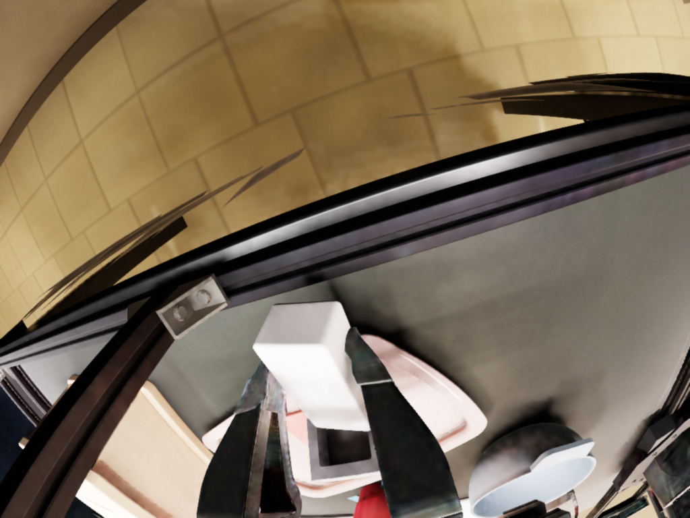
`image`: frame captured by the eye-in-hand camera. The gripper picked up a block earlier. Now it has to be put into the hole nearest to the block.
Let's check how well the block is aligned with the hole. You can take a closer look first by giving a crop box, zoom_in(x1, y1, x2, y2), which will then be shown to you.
zoom_in(160, 228, 450, 518)
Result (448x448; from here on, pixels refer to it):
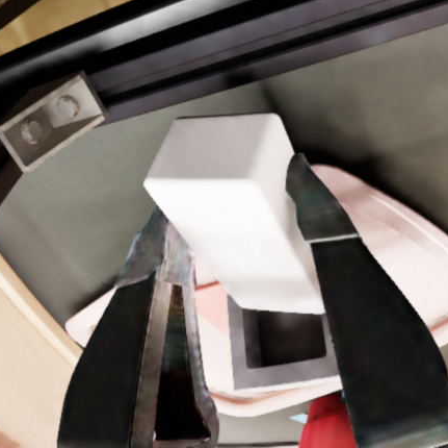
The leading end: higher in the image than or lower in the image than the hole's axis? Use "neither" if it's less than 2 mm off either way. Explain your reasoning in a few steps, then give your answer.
Leading end at (289, 282), hole at (281, 331)
Gap along the axis ≈ 7.3 mm
Pushed straight in, it lands at (298, 286)
Its miss has a component of 48.1 px up in the image
Scale that way ≈ 2.69 px/mm
Offset = 48.1 / 2.69 = 17.9 mm
=> Higher
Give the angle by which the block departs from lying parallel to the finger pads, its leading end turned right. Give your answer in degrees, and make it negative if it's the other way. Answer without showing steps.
0
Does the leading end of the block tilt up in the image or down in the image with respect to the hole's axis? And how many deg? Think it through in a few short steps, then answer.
Leading end at (289, 282)
50 mm back along its center line: (239, 200)
If it were straight, that would be at (200, 245)
The difference has a component of 55.6 px up in the image
At about 3.57 px/mm, that's 55.6 / 3.57 = 15.6 mm
Its rear end leans asin(15.6 / 50) = 18° that way, so its leading end points down in the image
=> Down, 18 degrees
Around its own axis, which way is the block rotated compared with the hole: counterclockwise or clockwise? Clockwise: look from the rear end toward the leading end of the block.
Clockwise
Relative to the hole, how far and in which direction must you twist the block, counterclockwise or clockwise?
Twist it 13° counterclockwise.
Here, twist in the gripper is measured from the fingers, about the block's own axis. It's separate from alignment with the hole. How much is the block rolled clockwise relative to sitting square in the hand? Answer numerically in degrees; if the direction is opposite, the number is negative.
+16
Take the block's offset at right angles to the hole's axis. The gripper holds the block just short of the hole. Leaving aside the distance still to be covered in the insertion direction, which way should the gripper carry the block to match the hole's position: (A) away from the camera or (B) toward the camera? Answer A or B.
A
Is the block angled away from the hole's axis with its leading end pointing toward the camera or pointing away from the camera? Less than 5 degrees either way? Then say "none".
Away
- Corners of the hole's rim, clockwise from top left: (241, 307), (317, 289), (327, 356), (247, 369)
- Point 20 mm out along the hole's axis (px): (251, 324)
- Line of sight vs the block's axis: 32 degrees
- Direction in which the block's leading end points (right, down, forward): [0.28, 0.79, 0.54]
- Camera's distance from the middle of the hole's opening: 18.3 cm
